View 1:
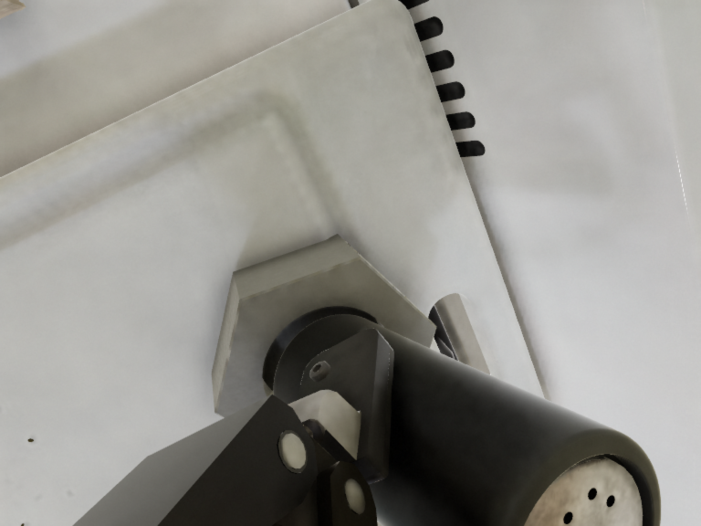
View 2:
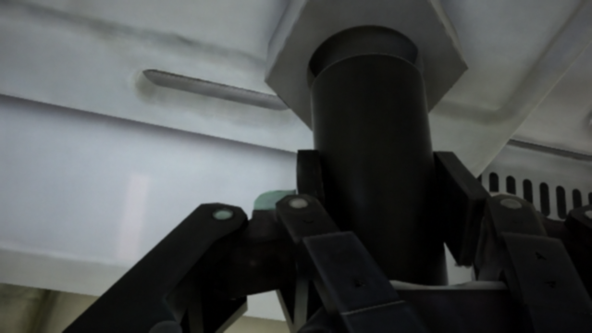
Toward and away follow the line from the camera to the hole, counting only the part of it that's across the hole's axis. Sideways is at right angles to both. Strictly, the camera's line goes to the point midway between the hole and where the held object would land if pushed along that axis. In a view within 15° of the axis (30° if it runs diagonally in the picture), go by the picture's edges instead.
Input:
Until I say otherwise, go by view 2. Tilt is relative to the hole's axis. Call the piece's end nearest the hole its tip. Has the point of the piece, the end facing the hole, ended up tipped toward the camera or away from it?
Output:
Toward the camera
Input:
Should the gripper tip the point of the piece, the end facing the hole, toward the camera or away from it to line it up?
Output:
Away from it
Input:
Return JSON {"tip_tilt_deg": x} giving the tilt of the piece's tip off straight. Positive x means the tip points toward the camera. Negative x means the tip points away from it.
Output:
{"tip_tilt_deg": 14}
